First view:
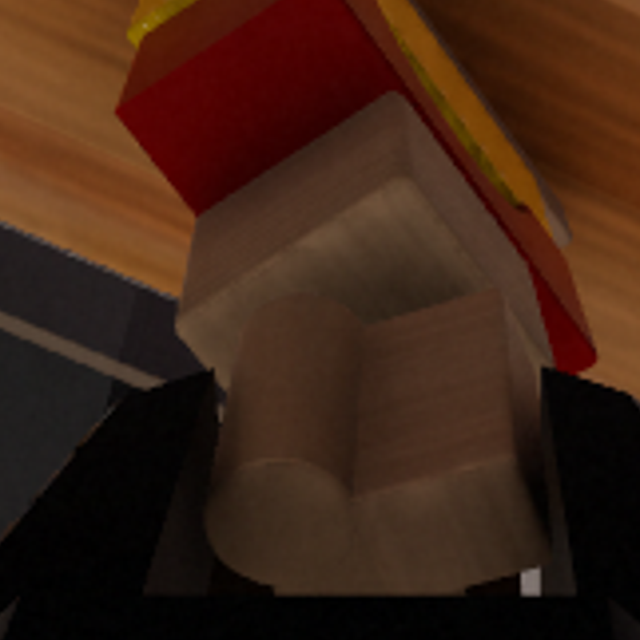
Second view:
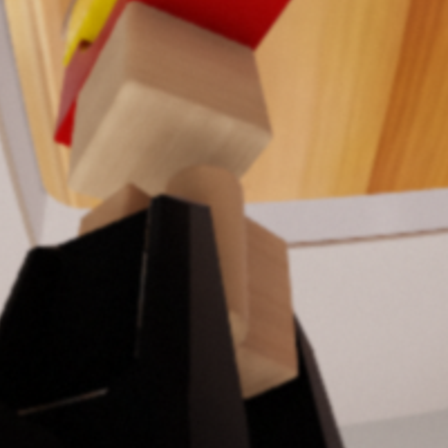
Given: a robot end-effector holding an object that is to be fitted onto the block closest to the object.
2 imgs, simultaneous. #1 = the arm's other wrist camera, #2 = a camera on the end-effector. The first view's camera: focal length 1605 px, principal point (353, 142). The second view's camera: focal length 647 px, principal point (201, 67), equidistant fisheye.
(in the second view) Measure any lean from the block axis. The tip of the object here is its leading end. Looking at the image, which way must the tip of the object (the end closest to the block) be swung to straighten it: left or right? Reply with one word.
left
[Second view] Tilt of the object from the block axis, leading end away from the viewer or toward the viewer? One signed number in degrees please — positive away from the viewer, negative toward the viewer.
1
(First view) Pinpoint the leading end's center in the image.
(384, 413)
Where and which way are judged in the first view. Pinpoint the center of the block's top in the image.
(367, 359)
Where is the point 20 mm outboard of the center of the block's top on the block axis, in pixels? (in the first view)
(371, 466)
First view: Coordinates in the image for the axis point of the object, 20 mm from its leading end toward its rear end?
(377, 553)
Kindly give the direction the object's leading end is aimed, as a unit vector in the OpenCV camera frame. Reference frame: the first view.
[0.04, -0.42, 0.91]
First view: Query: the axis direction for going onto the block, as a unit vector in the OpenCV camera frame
[-0.01, -0.36, 0.93]
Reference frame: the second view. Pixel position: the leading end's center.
(185, 229)
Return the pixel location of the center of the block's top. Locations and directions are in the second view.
(167, 167)
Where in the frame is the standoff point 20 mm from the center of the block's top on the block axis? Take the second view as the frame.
(169, 255)
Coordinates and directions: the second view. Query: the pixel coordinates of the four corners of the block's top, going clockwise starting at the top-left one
(126, 83), (276, 139), (200, 233), (64, 191)
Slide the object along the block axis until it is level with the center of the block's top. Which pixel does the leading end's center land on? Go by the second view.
(181, 167)
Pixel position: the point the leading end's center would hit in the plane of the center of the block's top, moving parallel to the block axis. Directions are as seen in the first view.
(380, 339)
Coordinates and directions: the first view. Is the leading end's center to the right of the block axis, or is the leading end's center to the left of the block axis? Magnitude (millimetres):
Right, 1.3 mm
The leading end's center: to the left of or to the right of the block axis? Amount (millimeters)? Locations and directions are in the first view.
Right, 1.3 mm
